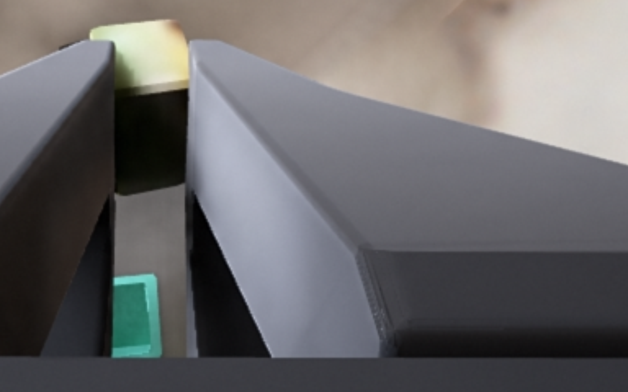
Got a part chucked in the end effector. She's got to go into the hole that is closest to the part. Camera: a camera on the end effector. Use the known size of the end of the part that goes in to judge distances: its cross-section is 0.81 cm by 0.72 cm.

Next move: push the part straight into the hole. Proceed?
Not yet. Tilt the part's back end 5 degrees to the left and 11 degrees away from the viewer, pivoting on its leading end. Twist it 9 degrees clockwise, as seen from its back end. Shift the part 5.2 mm to the left and 5.5 mm toward the viewer. Then push it straight in.
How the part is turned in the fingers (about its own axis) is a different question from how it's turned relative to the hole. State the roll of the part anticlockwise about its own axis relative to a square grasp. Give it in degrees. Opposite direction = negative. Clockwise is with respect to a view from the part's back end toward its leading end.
+12
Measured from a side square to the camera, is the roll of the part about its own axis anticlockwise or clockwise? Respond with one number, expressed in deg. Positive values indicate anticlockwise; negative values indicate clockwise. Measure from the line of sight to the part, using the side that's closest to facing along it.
+12
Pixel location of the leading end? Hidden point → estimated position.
(142, 158)
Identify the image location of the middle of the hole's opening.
(103, 321)
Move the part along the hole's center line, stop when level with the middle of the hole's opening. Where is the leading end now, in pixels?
(156, 268)
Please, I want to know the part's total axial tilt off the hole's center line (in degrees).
12 degrees
